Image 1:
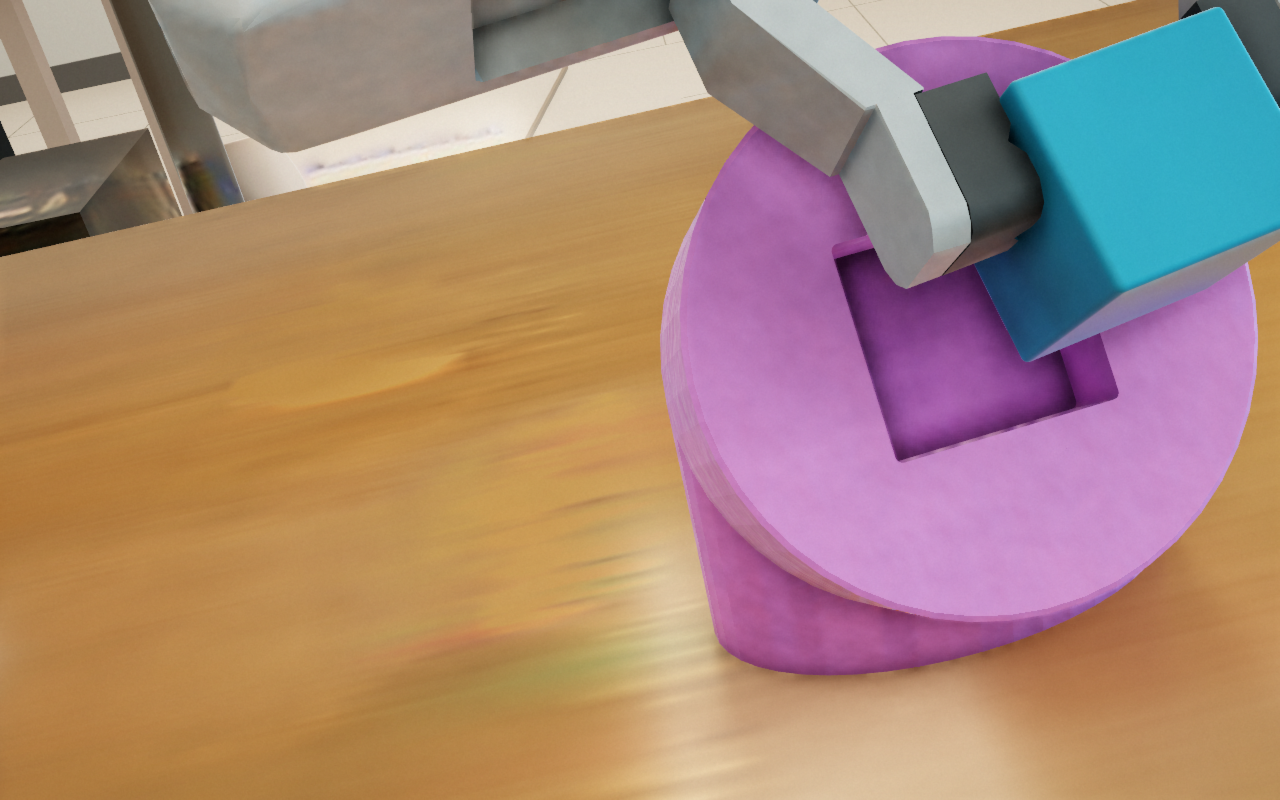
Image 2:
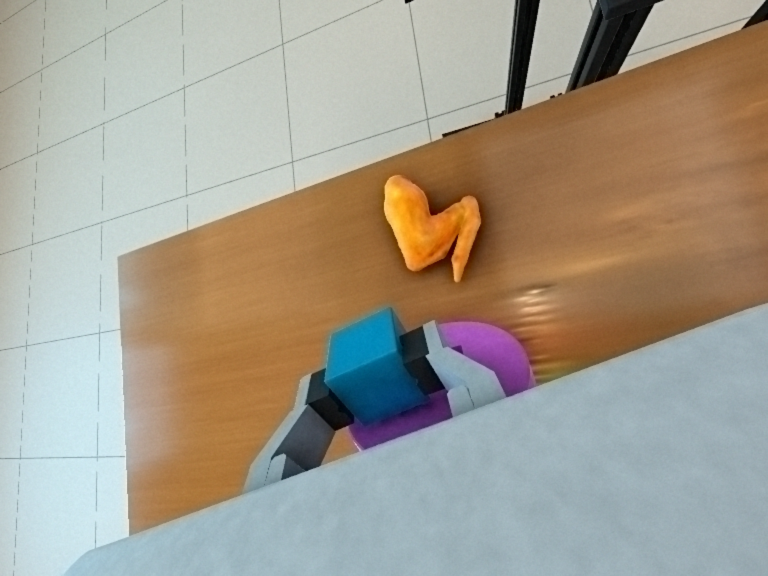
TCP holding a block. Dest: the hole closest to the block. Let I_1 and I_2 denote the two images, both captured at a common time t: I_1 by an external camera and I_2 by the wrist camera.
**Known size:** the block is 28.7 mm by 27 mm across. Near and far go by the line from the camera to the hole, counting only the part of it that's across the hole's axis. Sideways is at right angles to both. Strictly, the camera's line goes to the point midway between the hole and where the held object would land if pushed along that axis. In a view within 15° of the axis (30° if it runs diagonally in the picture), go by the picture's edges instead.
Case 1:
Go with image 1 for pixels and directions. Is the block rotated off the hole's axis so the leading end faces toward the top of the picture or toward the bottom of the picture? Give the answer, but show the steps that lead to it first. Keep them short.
Leading end at (1069, 236)
20 mm back along its center line: (1138, 174)
If it were straight, that would be at (1138, 199)
The difference has a component of 22.7 px toward the top of the picture
At about 8.46 px/mm, that's 22.7 / 8.46 = 2.7 mm
Its tail end leans asin(2.7 / 20) = 8° that way, so its leading end points toward the bottom of the picture
Answer: Down

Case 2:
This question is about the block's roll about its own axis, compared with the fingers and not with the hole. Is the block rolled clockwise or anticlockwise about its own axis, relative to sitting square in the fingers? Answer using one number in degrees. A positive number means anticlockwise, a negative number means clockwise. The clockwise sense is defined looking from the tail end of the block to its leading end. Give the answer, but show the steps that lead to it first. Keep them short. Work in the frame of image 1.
Across its leading end, its midline runs from (1024, 149) to (1116, 326)
Square in the fingers, that would run from (1025, 149) to (1115, 327)
So it's rolled about 1° anticlockwise
Answer: 1

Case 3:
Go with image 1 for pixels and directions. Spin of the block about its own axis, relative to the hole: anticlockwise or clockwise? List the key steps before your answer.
Across its leading end, its midline runs from (1024, 149) to (1116, 326)
Matched to the hole, that would run from (1033, 146) to (1107, 330)
So it's rolled about 6° anticlockwise
Answer: Anticlockwise

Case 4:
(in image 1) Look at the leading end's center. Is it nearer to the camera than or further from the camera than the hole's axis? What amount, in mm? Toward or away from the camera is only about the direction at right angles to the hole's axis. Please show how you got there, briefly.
Image 1: leading end at (1069, 236), hole at (975, 321)
Image 2: leading end at (393, 387), hole at (429, 376)
Let g be the gap along the axis, d the offset away from image 1's camera, and s the offset downward in image 1
s ≈ -4.5 mm
In image 1 it looks 15.7 mm out along the axis: 0.36 g + 0.93 d + 0.03 s = 15.7
In image 2 it looks 1.9 mm out along the axis: 0.79 g + 0.04 d + 0.61 s = 1.9
Solving: g = 5.1 mm, d = 15.0 mm
Answer: Further, 15.0 mm

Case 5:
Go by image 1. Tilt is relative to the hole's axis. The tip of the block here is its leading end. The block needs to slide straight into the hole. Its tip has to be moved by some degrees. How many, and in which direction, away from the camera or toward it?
5 degrees, away from the camera.
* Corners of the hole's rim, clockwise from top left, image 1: (829, 245), (1051, 183), (1120, 397), (897, 464)
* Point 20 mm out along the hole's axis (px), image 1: (1031, 295)
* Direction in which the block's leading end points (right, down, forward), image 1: [-0.09, 0.25, 0.96]
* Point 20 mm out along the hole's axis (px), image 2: (411, 339)
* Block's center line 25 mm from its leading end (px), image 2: (364, 347)
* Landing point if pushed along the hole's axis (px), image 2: (398, 396)
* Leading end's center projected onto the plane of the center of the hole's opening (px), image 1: (1054, 244)
